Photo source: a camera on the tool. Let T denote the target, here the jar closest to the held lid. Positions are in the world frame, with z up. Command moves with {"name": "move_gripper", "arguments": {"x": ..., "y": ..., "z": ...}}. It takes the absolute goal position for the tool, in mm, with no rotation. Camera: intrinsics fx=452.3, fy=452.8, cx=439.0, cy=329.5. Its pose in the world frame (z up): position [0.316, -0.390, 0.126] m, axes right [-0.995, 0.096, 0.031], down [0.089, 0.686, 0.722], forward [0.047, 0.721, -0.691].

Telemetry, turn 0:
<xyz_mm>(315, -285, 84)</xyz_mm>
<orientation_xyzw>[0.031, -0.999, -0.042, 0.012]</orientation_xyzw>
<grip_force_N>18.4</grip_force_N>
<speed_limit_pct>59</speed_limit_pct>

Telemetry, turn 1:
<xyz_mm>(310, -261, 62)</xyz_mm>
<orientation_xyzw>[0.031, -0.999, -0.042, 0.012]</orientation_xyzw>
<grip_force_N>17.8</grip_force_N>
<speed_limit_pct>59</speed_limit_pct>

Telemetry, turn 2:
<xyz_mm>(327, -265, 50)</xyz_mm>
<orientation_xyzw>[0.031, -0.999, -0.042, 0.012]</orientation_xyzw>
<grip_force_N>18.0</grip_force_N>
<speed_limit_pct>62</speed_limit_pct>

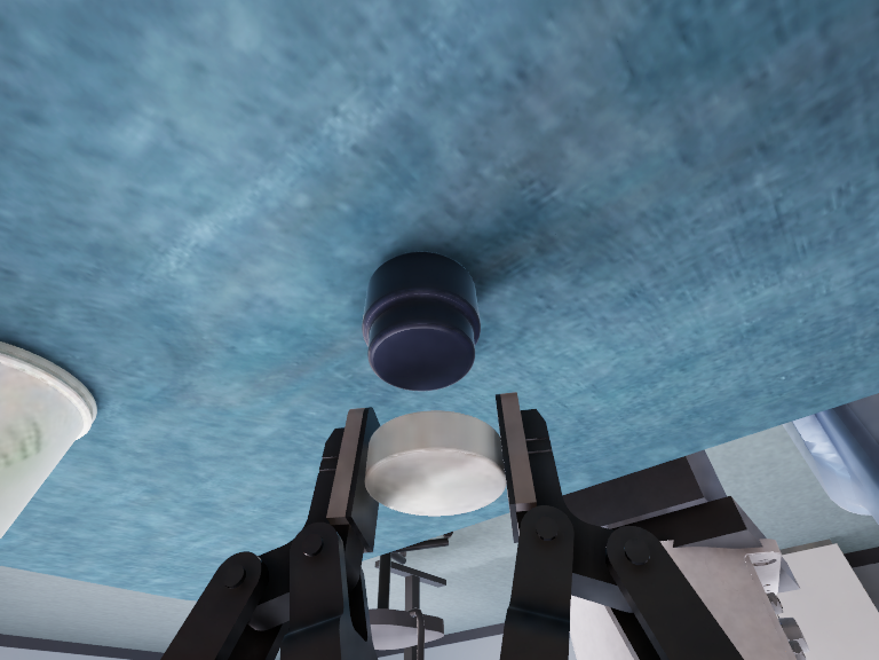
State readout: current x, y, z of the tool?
(327, -265, 50)
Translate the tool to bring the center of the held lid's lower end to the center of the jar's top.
{"name": "move_gripper", "arguments": {"x": 330, "y": -278, "z": 26}}
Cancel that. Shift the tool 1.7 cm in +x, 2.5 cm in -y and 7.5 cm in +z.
{"name": "move_gripper", "arguments": {"x": 344, "y": -290, "z": 125}}
